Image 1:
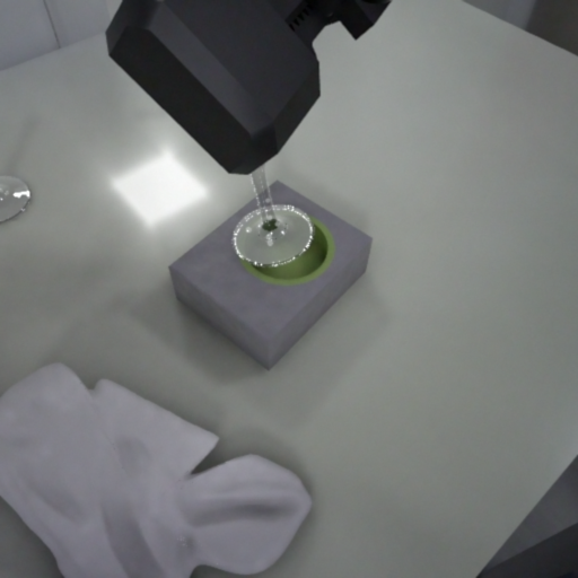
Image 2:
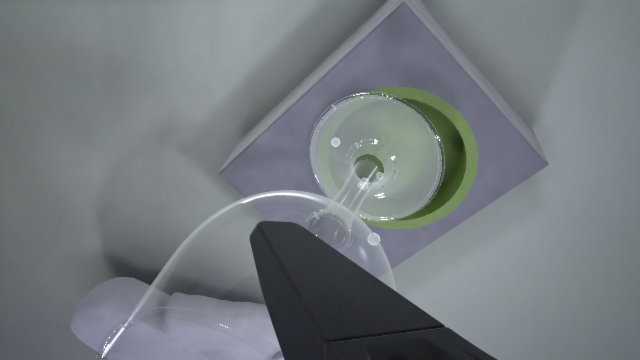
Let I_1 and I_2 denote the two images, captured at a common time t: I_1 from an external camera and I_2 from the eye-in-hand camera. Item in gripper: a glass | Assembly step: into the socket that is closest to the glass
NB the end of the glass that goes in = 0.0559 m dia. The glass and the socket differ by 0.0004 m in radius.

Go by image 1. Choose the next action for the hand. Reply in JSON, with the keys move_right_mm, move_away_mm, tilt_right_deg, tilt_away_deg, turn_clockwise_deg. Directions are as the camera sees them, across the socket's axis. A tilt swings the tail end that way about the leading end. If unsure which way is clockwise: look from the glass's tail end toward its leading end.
{"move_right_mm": 8.8, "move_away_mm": -3.2, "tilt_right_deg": 9, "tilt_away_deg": -4, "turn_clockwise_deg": 0}
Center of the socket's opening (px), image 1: [286, 245]
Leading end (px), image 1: [273, 236]
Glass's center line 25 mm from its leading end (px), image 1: [266, 209]
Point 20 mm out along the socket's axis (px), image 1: [286, 225]
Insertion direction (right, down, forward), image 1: [-0.02, 0.58, 0.81]
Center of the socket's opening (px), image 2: [396, 162]
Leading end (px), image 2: [375, 158]
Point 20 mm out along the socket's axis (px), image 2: [394, 185]
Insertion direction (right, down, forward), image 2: [0.16, -0.47, 0.87]
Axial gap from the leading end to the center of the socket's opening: 6 mm
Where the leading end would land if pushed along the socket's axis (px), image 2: [375, 152]
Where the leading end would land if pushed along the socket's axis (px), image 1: [273, 242]
